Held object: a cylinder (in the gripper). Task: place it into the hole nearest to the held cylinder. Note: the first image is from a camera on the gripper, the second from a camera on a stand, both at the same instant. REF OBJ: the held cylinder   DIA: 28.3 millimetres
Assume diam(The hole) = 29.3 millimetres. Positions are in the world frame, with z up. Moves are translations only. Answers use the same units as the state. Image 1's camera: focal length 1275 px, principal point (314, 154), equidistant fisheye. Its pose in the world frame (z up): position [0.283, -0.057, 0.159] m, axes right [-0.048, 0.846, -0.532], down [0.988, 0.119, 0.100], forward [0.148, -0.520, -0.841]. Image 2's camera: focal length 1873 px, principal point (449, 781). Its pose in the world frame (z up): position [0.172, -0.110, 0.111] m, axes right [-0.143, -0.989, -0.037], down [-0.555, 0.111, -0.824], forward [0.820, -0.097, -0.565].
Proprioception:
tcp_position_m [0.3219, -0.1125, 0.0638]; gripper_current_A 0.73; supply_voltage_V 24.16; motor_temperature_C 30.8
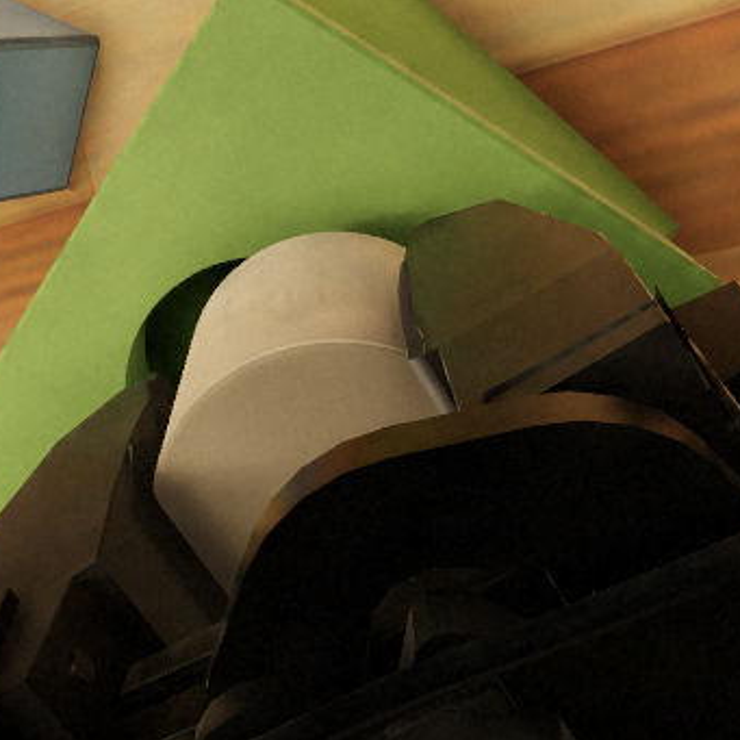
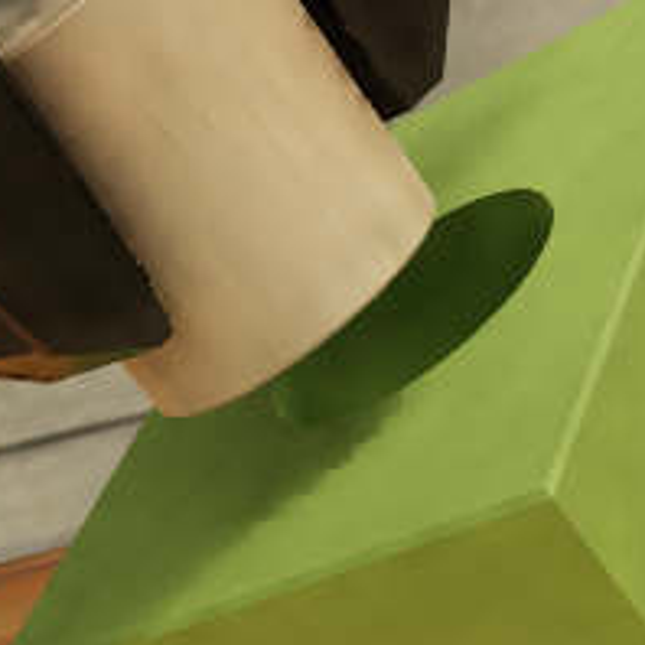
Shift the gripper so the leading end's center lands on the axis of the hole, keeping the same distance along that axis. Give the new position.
[0.3273, -0.1183, 0.0675]
